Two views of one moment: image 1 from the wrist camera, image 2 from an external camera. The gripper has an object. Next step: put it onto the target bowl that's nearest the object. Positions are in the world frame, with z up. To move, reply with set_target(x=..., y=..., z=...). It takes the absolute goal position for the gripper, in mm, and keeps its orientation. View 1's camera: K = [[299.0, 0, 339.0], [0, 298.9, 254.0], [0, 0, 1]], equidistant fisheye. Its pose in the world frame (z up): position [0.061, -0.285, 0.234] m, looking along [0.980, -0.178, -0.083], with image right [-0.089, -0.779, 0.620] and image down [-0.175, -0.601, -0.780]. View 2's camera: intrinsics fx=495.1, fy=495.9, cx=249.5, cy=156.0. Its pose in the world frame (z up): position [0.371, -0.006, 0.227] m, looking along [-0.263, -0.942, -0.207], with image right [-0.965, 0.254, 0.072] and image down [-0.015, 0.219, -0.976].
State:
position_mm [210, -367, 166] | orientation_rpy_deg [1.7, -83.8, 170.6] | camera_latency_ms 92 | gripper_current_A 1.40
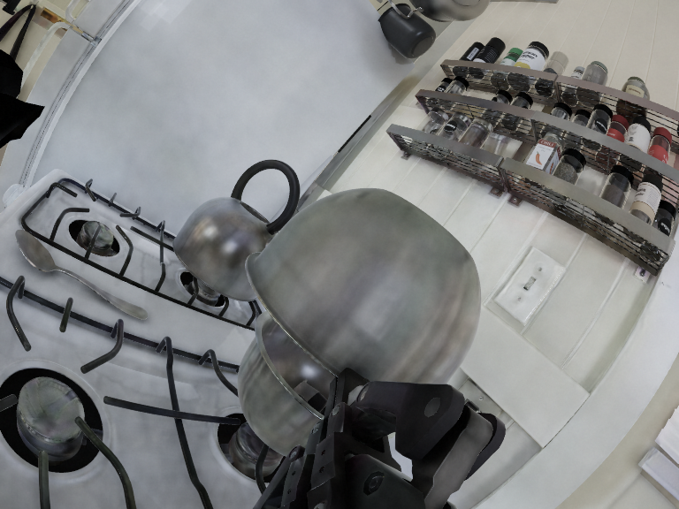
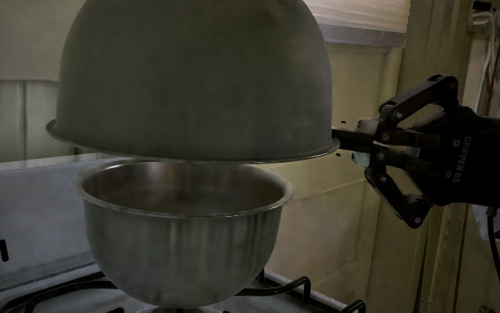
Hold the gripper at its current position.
set_target(x=210, y=-367, z=166)
